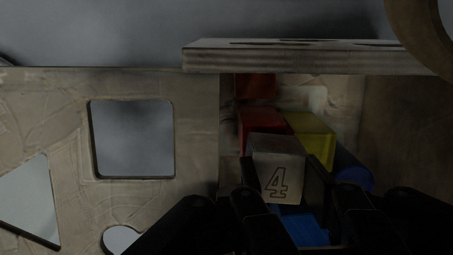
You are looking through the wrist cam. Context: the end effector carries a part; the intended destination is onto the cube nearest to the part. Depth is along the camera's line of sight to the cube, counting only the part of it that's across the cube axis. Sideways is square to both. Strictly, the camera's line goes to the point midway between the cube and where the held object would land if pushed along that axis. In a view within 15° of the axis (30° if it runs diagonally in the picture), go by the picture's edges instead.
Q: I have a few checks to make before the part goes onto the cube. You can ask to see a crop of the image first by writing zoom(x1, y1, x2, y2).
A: zoom(220, 100, 320, 200)
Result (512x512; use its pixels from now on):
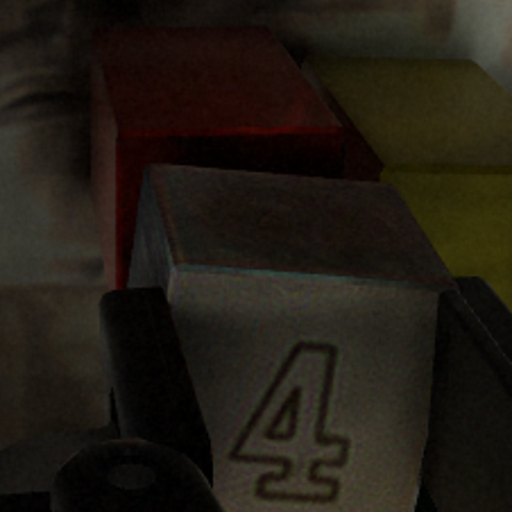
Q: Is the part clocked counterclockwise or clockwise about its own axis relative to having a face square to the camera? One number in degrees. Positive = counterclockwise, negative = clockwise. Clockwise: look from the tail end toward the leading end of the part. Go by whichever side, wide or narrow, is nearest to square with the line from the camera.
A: -27.5
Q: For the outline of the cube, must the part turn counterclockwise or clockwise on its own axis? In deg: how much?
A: 6.8 deg counterclockwise
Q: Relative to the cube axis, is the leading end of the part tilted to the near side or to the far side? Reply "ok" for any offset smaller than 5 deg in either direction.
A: ok
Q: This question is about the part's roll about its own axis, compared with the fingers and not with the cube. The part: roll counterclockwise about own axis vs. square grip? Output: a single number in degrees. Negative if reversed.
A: -7.6
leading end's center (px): (251, 286)
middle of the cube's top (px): (229, 237)
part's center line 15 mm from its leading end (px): (274, 347)
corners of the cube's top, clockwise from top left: (115, 130), (348, 126), (338, 339), (115, 344)
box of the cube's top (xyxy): [115, 126, 348, 344]
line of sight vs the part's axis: 27.7 deg
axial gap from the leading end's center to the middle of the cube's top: 0.017 m
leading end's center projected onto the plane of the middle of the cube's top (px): (231, 236)
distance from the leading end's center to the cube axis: 0.000 m
